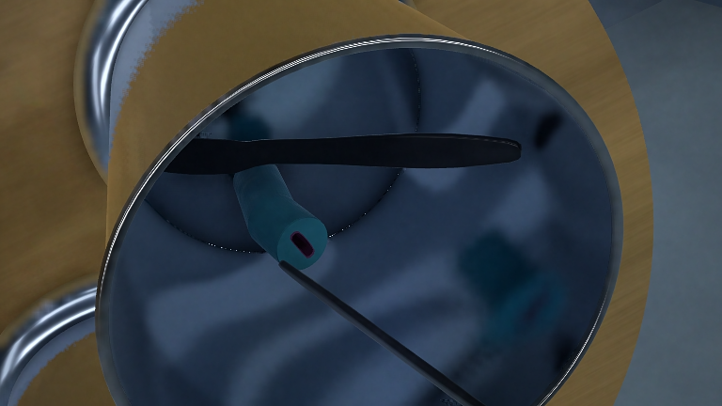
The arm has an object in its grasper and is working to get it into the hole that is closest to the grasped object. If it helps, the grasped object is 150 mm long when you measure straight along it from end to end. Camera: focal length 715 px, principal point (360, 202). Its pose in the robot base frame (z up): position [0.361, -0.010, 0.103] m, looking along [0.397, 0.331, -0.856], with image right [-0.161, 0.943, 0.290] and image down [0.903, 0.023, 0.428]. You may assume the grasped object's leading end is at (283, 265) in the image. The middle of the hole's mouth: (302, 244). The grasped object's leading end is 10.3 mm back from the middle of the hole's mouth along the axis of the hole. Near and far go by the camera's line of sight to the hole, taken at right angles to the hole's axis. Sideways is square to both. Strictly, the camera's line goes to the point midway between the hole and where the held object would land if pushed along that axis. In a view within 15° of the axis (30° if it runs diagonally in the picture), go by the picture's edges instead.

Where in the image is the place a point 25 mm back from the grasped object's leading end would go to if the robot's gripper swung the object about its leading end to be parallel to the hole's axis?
(323, 301)
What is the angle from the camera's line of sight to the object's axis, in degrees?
39.3
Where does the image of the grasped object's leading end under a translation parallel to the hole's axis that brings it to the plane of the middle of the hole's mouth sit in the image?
(269, 252)
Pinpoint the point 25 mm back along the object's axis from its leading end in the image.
(326, 296)
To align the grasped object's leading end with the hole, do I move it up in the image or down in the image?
up
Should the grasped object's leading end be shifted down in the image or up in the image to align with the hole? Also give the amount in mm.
9.5 mm up
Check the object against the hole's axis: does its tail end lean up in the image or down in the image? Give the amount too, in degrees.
4.0° up
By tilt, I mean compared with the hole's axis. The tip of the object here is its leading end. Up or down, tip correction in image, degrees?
Up 4.0°
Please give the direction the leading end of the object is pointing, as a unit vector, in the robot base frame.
[0.11, -0.32, -0.94]
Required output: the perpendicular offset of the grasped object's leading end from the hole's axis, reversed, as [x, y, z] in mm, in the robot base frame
[-0.9, 12.5, -3.9]
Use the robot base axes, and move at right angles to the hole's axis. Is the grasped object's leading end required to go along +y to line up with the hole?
yes
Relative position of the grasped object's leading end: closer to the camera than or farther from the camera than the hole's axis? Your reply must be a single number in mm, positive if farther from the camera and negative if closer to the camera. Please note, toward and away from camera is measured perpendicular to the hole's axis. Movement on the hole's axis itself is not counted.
-9.0
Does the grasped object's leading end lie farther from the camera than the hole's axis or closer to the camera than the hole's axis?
closer
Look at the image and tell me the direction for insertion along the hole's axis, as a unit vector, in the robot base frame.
[0.05, -0.29, -0.96]
